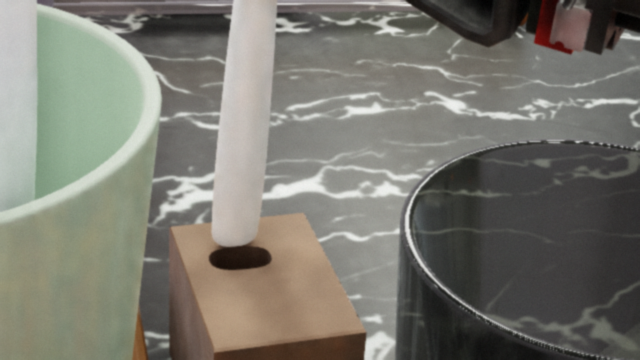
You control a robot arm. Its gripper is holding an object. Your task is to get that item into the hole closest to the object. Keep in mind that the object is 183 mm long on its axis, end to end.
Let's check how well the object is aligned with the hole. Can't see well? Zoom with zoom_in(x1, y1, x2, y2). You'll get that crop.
zoom_in(100, 90, 350, 340)
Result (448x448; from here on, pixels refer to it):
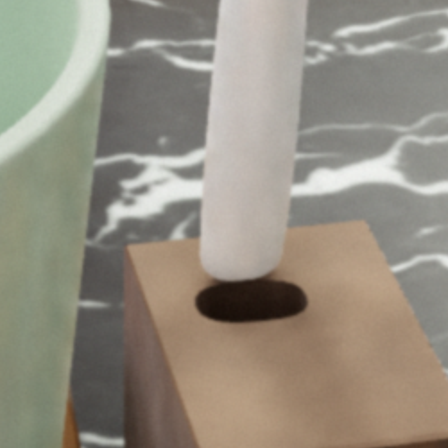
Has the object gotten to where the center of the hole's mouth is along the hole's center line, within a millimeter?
yes
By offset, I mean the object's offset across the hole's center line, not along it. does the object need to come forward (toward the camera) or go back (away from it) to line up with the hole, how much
forward, 6.4 mm
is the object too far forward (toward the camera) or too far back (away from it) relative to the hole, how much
too far back, 6.4 mm
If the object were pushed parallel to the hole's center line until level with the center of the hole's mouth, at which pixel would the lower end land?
(238, 278)
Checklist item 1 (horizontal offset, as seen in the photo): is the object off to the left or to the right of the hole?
Left
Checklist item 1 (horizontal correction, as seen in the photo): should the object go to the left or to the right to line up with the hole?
Right
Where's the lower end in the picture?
(238, 277)
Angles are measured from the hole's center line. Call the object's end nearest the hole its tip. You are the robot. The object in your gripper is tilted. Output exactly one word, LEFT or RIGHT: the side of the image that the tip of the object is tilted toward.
LEFT
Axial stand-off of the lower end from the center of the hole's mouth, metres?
0.0003 m
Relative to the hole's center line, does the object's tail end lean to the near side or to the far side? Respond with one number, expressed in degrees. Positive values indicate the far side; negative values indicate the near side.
-11
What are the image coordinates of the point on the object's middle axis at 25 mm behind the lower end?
(249, 160)
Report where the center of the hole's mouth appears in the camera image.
(251, 301)
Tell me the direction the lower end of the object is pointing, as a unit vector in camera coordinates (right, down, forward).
[-0.11, 0.74, 0.66]
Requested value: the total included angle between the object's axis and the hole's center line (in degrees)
12
